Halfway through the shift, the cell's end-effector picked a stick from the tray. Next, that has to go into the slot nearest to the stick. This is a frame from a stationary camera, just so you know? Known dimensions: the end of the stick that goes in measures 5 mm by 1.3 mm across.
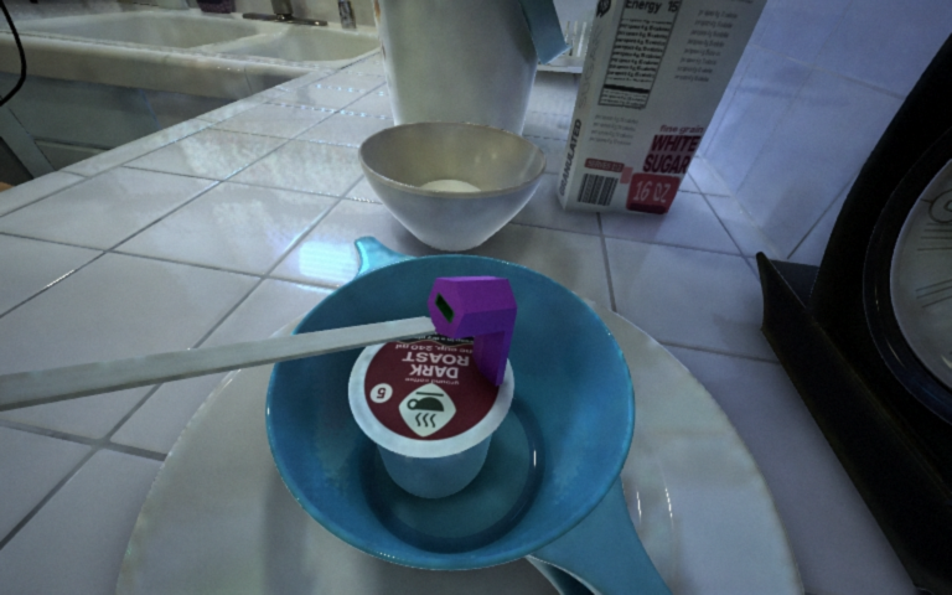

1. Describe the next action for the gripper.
Move the stick 3.5 mm up in the image and 1.5 mm away from the camera. Then push it straight in.

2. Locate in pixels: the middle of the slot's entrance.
(444, 307)

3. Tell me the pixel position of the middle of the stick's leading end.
(431, 324)

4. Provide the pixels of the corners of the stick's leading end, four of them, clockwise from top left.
(426, 315), (437, 330), (435, 334), (425, 319)

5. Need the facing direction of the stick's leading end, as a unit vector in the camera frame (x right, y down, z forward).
[0.77, -0.08, 0.63]

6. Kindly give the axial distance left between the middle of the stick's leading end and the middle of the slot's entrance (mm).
4.9 mm

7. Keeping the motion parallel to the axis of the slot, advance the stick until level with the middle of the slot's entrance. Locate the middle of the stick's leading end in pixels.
(449, 322)

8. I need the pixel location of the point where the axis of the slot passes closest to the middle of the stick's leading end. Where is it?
(425, 309)
